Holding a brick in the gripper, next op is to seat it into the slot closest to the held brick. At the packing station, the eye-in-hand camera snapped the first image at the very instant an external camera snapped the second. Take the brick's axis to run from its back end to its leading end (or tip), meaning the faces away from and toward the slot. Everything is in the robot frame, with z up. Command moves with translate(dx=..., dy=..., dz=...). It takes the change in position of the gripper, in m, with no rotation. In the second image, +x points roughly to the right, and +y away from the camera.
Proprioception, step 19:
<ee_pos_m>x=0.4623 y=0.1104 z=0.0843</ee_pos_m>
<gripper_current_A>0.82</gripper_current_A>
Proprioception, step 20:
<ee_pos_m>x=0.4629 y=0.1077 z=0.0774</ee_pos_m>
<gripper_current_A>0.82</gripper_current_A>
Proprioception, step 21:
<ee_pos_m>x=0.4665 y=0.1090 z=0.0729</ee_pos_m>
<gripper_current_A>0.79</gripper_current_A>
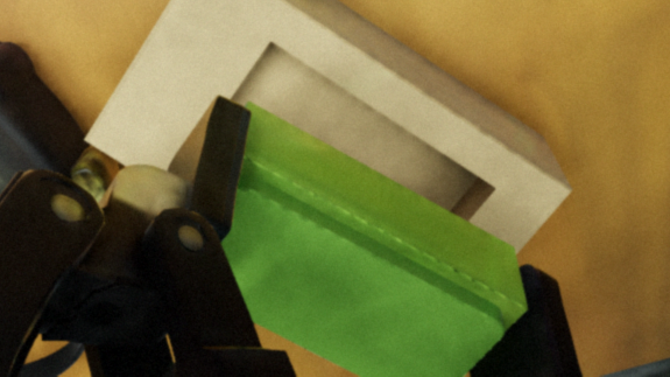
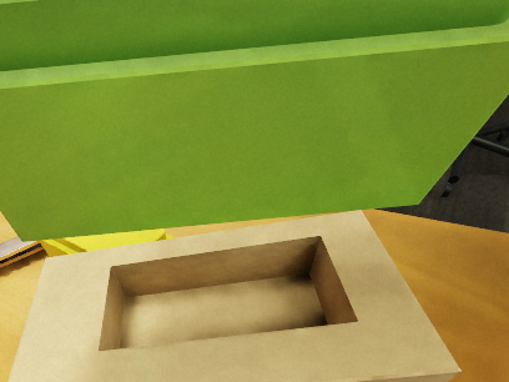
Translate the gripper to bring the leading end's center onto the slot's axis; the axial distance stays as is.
translate(dx=0.0002, dy=0.0004, dz=0.0000)
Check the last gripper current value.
0.79 A
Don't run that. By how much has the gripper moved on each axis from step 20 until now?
x=0.0036 y=0.0013 z=-0.0045
